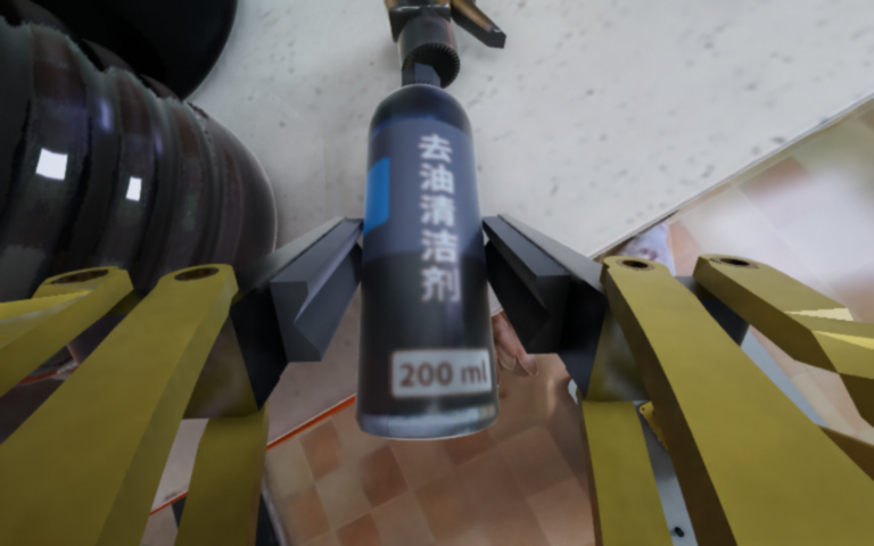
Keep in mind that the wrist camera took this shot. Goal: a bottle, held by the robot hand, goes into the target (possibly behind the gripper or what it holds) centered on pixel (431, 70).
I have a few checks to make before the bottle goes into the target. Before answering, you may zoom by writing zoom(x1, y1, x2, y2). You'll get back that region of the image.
zoom(340, 0, 530, 190)
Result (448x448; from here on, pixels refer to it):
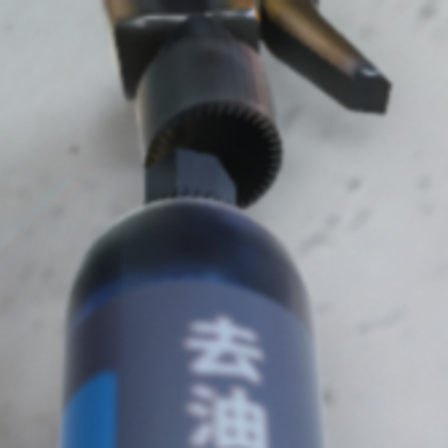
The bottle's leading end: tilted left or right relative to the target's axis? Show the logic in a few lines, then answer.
Leading end at (187, 194)
50 mm back along its center line: (192, 388)
If it were straight, that would be at (219, 407)
The difference has a component of 23.1 px left
At about 5.01 px/mm, that's 23.1 / 5.01 = 4.6 mm
Its rear end leans asin(4.6 / 50) = 5° that way, so its leading end points right
So: right
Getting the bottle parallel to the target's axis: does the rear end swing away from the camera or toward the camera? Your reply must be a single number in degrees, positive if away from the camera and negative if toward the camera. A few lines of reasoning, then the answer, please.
If it were straight, the bottle would be seen about 48° from end-on
It's seen about 39° from end-on
Its rear end leans 48 - 39 = 9° toward the camera, so its leading end points away from the camera
So: +9
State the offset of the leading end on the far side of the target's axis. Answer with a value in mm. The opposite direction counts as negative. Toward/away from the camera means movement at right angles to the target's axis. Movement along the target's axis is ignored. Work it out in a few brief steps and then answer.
Leading end at (187, 194), target at (214, 166)
Gap along the axis ≈ 3.2 mm
Pushed straight in, it lands at (185, 181)
Its miss has a component of 9.1 px away from the camera
Scale that way ≈ 3.83 px/mm
Offset = 9.1 / 3.83 = 2.4 mm
So: +2.4
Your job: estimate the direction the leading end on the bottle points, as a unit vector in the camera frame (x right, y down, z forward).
[-0.04, -0.95, 0.31]
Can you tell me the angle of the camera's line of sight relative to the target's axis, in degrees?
47 deg
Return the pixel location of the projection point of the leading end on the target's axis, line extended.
(216, 179)
